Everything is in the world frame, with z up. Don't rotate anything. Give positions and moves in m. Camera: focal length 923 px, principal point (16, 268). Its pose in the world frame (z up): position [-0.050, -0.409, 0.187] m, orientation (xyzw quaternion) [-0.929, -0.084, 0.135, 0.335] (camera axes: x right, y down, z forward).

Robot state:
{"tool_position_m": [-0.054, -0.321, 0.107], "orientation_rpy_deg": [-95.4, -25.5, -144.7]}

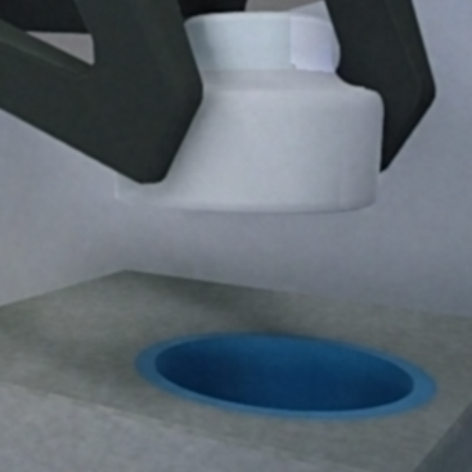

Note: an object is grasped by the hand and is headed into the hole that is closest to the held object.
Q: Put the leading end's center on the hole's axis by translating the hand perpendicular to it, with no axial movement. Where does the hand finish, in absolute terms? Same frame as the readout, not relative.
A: [-0.048, -0.315, 0.102]
